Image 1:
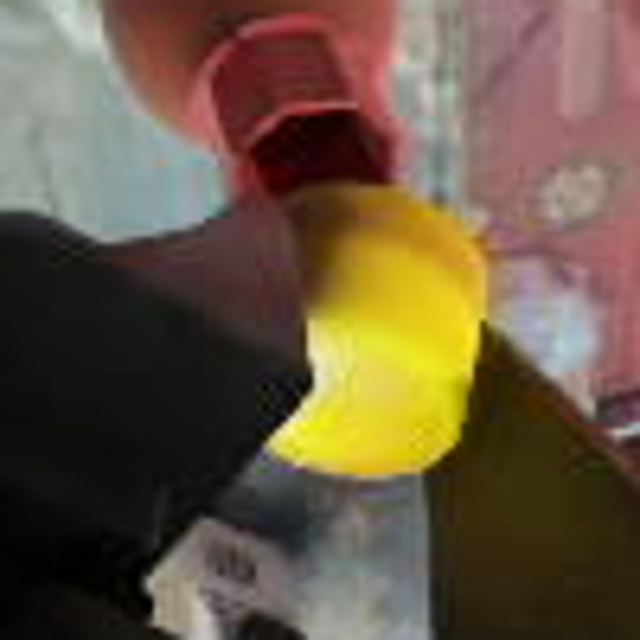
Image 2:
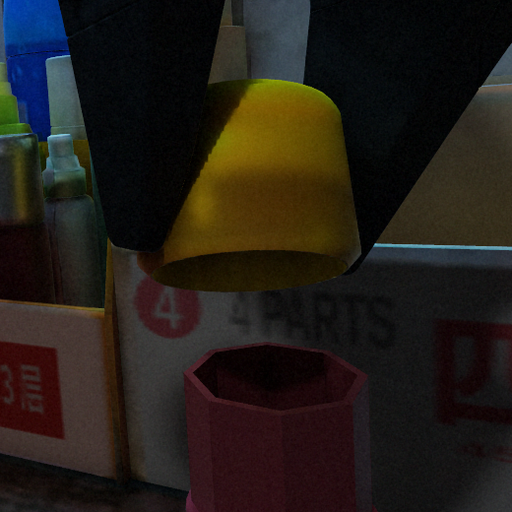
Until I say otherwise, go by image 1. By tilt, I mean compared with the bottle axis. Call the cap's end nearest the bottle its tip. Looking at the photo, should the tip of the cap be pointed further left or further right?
It should be pointed further left.
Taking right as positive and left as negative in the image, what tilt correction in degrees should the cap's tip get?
-28°
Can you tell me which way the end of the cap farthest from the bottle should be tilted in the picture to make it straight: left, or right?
Right
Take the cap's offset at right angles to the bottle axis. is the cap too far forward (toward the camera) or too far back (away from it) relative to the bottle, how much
too far back, 3 mm
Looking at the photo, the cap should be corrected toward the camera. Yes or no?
Yes
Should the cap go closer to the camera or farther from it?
Closer
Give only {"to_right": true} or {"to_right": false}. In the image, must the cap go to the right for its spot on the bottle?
{"to_right": false}
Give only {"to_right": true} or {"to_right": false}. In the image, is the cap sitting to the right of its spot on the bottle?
{"to_right": true}
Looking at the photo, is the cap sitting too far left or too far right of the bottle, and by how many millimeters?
Too far right, 3 mm
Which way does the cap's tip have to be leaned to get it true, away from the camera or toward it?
Away
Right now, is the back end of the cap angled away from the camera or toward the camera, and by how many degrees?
Away from the camera, 2 degrees
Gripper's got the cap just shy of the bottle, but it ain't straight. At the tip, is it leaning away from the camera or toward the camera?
Toward
